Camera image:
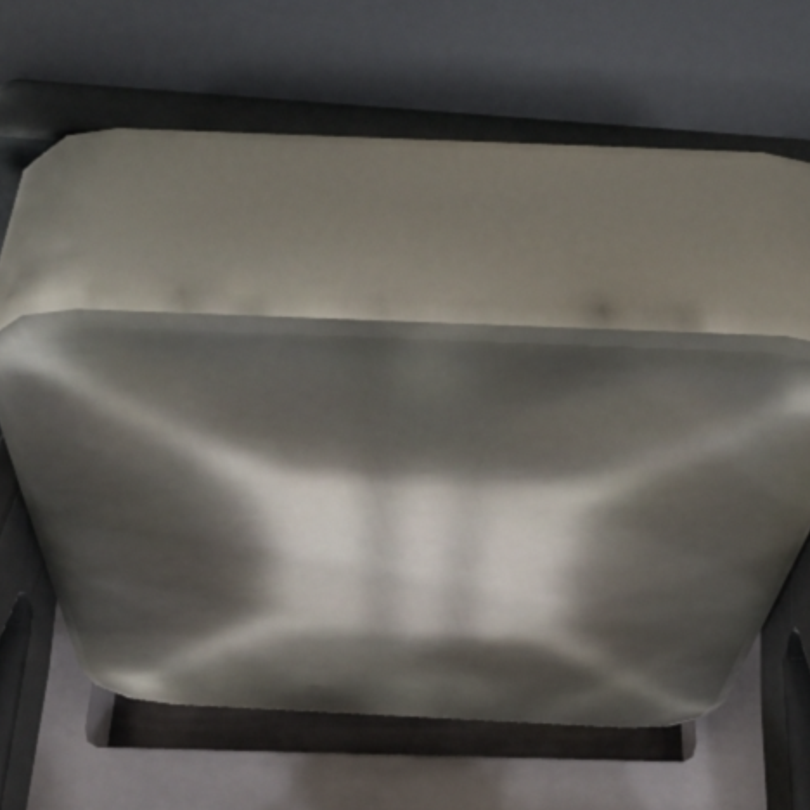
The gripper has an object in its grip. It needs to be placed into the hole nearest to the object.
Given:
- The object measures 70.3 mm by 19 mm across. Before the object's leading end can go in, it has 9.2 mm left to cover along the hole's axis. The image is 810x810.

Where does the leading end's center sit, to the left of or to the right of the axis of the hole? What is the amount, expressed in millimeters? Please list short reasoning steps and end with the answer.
Leading end at (404, 642), hole at (392, 667)
Gap along the axis ≈ 9.2 mm
Pushed straight in, it lands at (407, 669)
Its miss has a component of 14.3 px to the right
Scale that way ≈ 8.28 px/mm
Offset = 14.3 / 8.28 = 1.7 mm
Answer: 1.7 mm right
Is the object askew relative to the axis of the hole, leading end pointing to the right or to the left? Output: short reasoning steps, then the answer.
Leading end at (404, 642)
50 mm back along its center line: (419, 407)
If it were straight, that would be at (385, 444)
The difference has a component of 38.5 px to the right
At about 11.35 px/mm, that's 38.5 / 11.35 = 3.4 mm
Its back end leans asin(3.4 / 50) = 4° that way, so its leading end points to the left
Answer: Left
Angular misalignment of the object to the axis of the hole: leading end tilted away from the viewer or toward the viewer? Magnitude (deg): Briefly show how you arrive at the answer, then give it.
If it were straight, the object would be seen about 20° from end-on
It's seen about 24° from end-on
Its back end leans 24 - 20 = 4° away from the viewer, so its leading end points toward the viewer
Answer: 4 degrees toward
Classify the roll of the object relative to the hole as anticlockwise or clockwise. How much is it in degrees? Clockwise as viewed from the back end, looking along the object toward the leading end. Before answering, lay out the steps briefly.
Across its leading end, its midline runs from (135, 628) to (672, 656)
Matched to the hole, that would run from (135, 630) to (671, 654)
So it's rolled about 0°
Answer: 0 degrees
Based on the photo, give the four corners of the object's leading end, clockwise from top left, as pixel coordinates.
(147, 555), (667, 583), (676, 735), (122, 706)
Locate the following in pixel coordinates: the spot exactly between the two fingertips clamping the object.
(417, 472)
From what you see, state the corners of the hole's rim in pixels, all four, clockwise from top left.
(108, 579), (687, 592), (697, 762), (81, 747)
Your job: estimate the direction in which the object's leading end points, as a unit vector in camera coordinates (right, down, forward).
[-0.05, 0.59, 0.80]
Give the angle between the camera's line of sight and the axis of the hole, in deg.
19
